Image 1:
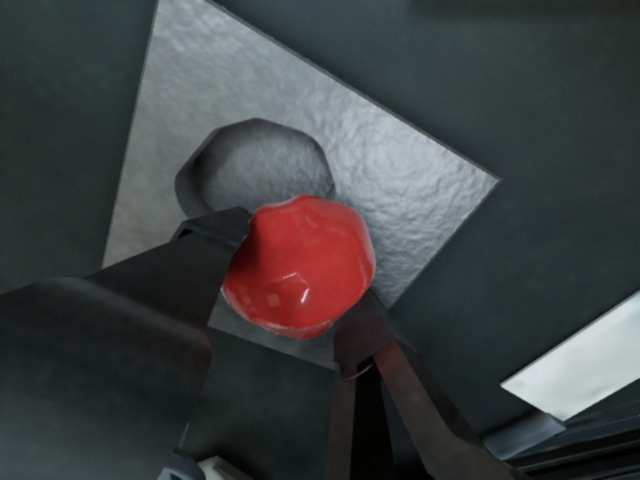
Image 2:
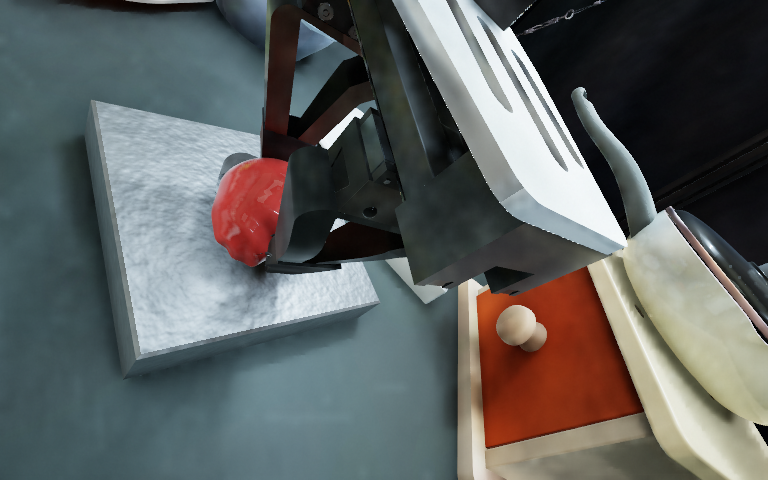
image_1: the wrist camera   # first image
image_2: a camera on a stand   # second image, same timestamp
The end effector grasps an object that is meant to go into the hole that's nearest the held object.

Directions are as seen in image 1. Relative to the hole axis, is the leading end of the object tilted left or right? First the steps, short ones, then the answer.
Leading end at (300, 265)
20 mm back along its center line: (303, 302)
If it were straight, that would be at (296, 303)
The difference has a component of 6.5 px right
At about 3.31 px/mm, that's 6.5 / 3.31 = 2.0 mm
Its back end leans asin(2.0 / 20) = 6° that way, so its leading end points left
=> Left

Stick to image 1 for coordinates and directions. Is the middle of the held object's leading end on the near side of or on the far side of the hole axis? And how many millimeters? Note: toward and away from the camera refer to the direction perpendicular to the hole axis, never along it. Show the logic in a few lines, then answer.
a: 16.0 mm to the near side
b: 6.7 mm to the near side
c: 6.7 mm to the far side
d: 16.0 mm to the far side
Image 1: leading end at (300, 265), hole at (259, 202)
Image 2: leading end at (267, 221), hole at (268, 195)
Let g be the gap along the axis, d the offset away from image 1's camera, and s the offset to the right in image 1
s ≈ 18.9 mm
In image 1 it looks 14.5 mm out along the axis: 0.44 g + 0.88 d - 0.18 s = 14.5
In image 2 it looks -10.0 mm out along the axis: 0.74 g - 0.56 d - 0.39 s = -10.0
Solving: g = 8.6 mm, d = 16.0 mm
=> d

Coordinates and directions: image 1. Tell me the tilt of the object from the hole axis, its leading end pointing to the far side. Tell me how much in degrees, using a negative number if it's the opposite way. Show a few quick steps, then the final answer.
Leading end at (300, 265)
20 mm back along its center line: (303, 302)
If it were straight, that would be at (296, 303)
The difference has a component of 2.3 px to the near side
At about 2.55 px/mm, that's 2.3 / 2.55 = 0.9 mm
Its back end leans asin(0.9 / 20) = 3° that way, so its leading end points to the far side
=> +3
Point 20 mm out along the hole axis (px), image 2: (286, 171)
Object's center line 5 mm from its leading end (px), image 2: (273, 216)
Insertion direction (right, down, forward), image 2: [-0.63, 0.52, 0.58]
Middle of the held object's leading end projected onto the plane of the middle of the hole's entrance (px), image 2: (259, 231)
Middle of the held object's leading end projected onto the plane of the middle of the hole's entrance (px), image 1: (301, 252)

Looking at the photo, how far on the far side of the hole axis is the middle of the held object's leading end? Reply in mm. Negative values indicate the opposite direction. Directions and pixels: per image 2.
-23.9

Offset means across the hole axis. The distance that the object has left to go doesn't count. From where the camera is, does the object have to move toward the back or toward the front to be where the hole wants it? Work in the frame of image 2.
back
